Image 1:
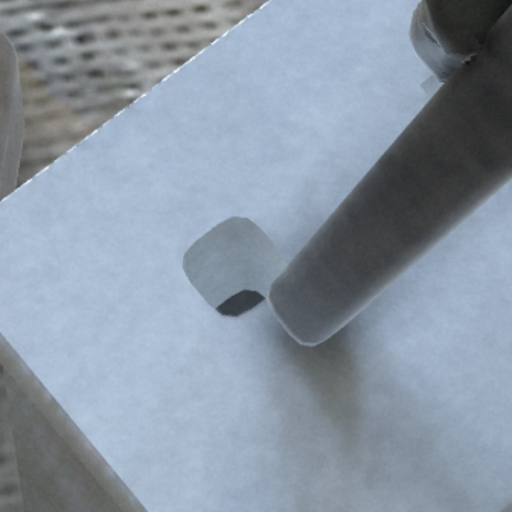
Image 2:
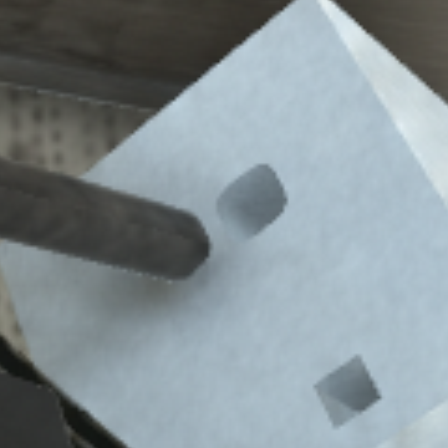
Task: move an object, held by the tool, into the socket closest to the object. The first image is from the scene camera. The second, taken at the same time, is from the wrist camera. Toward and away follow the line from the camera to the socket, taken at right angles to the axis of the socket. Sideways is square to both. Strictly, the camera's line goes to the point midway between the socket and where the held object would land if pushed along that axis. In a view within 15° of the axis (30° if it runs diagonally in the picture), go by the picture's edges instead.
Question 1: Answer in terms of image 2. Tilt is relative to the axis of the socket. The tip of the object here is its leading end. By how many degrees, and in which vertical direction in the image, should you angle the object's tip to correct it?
12° down
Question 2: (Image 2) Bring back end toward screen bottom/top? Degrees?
Toward screen top, 12°
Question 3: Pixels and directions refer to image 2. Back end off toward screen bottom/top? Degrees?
Toward screen bottom, 12°
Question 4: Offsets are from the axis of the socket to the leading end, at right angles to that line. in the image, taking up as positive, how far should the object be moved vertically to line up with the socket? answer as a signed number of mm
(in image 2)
+8 mm
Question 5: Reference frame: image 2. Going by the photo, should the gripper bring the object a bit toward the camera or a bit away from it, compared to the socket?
A bit toward the camera, 1 mm.
